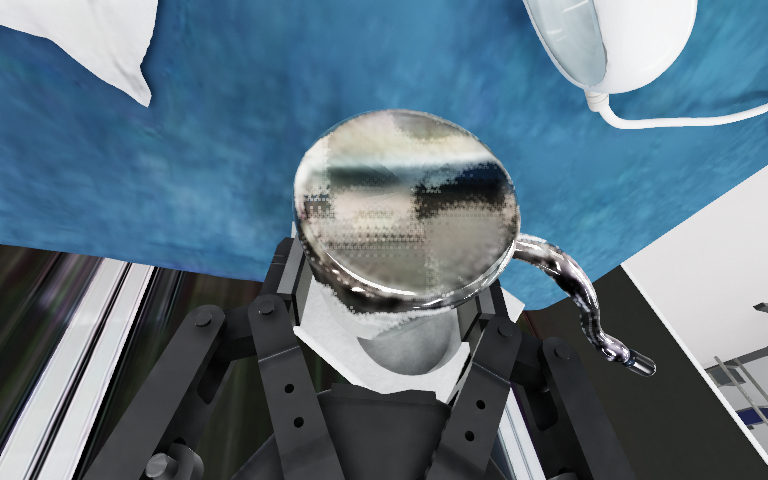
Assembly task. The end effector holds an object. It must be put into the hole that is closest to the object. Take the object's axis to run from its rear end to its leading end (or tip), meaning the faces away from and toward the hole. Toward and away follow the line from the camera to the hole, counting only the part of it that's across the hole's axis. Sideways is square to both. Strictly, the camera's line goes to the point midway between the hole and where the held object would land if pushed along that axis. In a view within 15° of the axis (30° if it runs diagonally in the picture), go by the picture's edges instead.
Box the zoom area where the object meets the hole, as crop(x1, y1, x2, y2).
crop(190, 120, 530, 460)
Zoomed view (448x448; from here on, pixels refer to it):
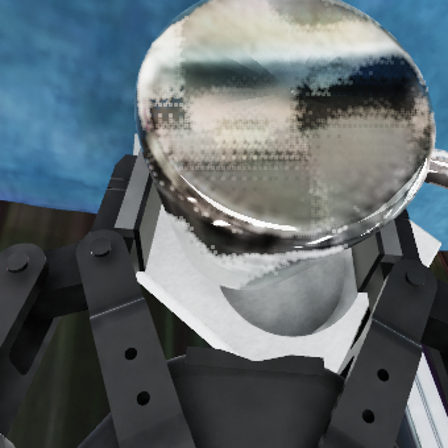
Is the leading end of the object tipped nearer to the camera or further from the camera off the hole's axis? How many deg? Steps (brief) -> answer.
If it were straight, the object would be seen about 20° from end-on
It's seen about 20° from end-on
Its rear end leans 20 - 20 = 0°
=> 0°
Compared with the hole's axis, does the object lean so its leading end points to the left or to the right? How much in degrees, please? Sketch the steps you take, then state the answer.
Leading end at [246, 216]
50 mm back along its center line: [265, 163]
If it were straight, that would be at [265, 164]
The difference has a component of 1.1 px to the left
At about 3.31 px/mm, that's 1.1 / 3.31 = 0.3 mm
Its rear end leans asin(0.3 / 50) = 0° that way
=> 0°
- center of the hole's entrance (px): [289, 252]
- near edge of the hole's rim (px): [251, 324]
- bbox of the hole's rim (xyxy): [213, 181, 364, 336]
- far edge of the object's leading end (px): [280, 162]
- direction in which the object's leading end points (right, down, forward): [-0.13, 0.44, 0.89]
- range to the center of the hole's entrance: 19.5 cm
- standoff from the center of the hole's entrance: 17.3 mm
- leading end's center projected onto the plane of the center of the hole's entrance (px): [242, 229]
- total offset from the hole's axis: 23.1 mm
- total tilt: 0°
